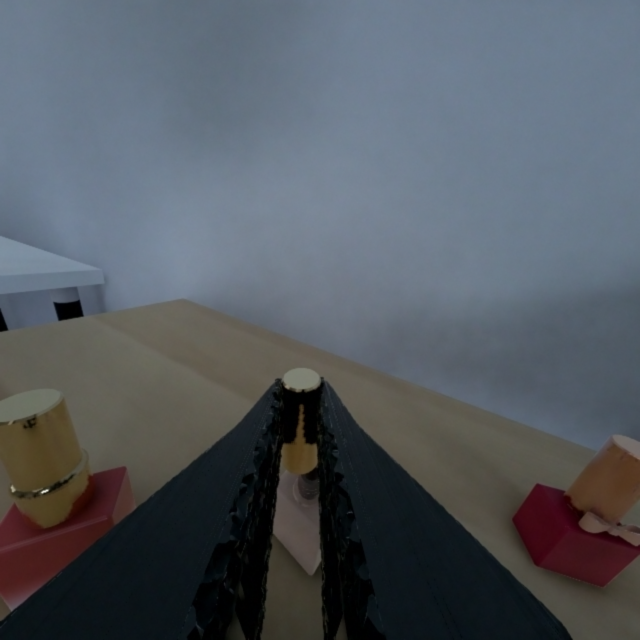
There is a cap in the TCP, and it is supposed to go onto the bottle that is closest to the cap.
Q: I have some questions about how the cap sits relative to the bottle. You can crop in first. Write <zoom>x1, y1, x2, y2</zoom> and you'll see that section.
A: <zoom>230, 360, 350, 480</zoom>
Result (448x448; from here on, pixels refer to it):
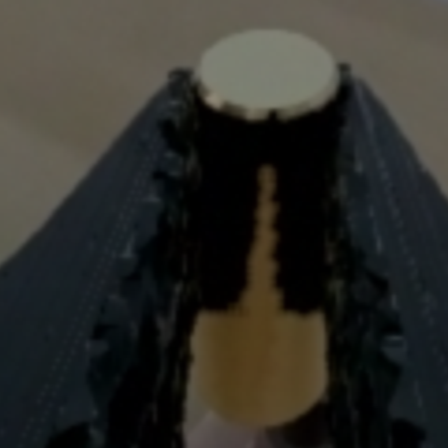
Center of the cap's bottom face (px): (261, 358)
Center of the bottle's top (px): (305, 422)
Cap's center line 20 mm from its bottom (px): (263, 221)
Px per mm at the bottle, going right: 8.4
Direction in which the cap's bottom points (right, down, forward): [-0.04, 0.93, 0.35]
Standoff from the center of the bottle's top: 10 mm
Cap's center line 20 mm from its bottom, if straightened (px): (281, 222)
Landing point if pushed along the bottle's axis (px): (252, 420)
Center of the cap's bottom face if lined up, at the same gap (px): (316, 360)
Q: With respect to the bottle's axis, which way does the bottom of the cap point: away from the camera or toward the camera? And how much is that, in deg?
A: 1 degree away
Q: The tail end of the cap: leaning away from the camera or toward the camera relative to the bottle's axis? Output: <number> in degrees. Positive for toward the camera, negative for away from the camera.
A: 1
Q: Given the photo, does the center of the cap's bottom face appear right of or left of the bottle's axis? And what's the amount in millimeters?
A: 6 mm left
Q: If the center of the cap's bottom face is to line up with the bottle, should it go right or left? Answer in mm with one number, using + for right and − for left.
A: 6
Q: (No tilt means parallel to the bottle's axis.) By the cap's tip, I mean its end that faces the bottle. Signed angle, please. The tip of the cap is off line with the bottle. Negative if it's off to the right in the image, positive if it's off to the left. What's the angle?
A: -5°
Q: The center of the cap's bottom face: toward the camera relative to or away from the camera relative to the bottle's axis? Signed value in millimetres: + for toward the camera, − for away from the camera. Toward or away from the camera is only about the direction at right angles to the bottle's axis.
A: 1
